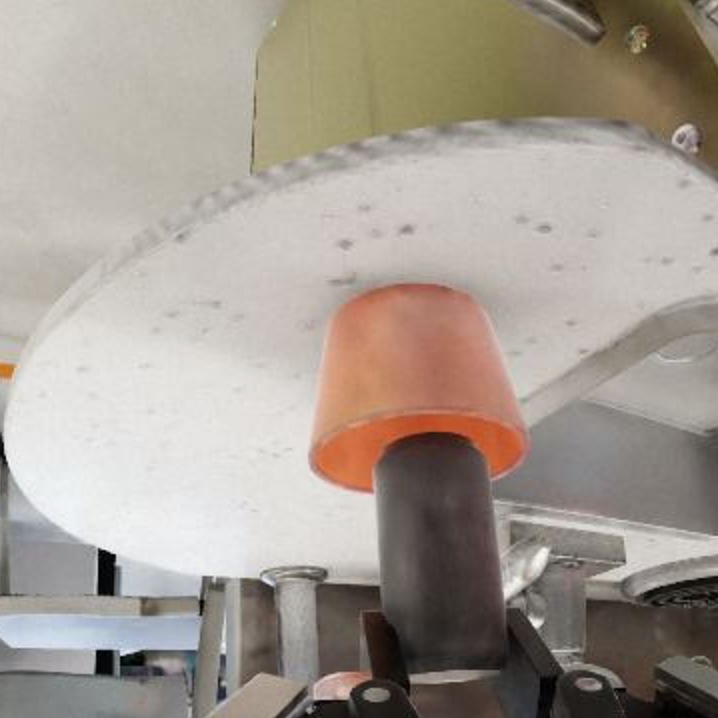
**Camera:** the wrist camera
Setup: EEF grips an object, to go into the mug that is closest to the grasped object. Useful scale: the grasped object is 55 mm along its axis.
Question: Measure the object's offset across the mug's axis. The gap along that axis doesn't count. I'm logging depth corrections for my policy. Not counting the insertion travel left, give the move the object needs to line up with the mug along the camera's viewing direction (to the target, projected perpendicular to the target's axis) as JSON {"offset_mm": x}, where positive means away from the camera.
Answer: {"offset_mm": 7.7}
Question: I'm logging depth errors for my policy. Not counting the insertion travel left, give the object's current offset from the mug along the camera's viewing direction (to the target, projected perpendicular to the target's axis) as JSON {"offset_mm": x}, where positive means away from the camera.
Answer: {"offset_mm": -7.7}
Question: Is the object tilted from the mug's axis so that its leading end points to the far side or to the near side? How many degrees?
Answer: 2° to the far side
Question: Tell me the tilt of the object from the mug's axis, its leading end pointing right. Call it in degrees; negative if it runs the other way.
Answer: -1
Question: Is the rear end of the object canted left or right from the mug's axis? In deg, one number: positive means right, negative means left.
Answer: 1
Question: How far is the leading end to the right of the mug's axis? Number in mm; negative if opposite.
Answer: 2.4
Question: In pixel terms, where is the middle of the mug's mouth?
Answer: [419, 459]
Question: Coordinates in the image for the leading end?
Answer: [428, 452]
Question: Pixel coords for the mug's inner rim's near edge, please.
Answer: [415, 415]
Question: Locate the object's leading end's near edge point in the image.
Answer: [427, 430]
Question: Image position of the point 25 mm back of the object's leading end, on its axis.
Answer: [438, 550]
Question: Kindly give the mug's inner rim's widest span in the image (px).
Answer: 206
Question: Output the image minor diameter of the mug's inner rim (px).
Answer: 79
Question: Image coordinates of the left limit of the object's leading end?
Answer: [378, 457]
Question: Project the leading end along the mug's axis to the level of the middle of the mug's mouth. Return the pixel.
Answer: [428, 447]
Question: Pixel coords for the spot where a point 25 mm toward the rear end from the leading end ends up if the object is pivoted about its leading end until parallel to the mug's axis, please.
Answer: [436, 551]
